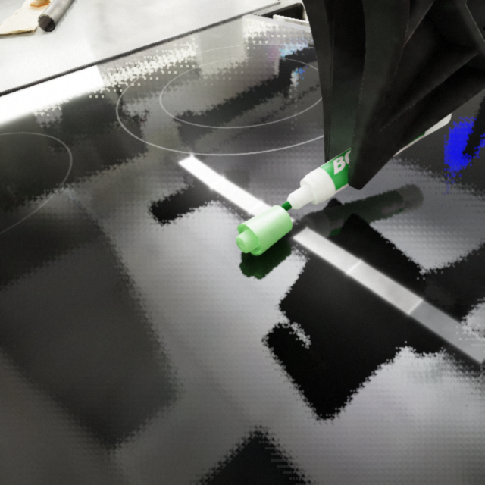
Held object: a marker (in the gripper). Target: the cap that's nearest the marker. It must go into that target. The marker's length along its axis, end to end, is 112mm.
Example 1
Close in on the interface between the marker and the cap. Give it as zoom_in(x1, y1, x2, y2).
zoom_in(220, 150, 320, 250)
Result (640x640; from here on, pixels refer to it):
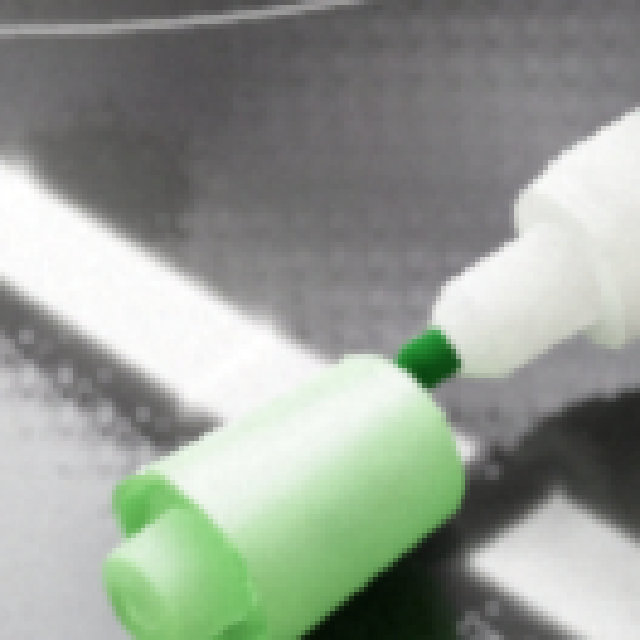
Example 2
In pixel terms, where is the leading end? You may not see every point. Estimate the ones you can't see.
(387, 386)
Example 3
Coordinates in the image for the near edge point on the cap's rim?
(436, 412)
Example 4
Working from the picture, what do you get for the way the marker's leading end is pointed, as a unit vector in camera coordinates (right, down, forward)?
[-0.83, 0.53, -0.15]
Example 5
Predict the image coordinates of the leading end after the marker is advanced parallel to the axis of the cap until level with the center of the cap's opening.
(354, 407)
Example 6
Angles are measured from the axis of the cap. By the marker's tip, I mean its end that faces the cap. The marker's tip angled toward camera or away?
away
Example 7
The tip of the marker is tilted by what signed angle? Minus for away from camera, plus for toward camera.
-15.6°
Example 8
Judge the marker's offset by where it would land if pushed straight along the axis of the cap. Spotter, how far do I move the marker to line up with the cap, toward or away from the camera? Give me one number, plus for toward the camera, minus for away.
+3.1 mm
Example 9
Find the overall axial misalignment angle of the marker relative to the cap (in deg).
15.6 degrees
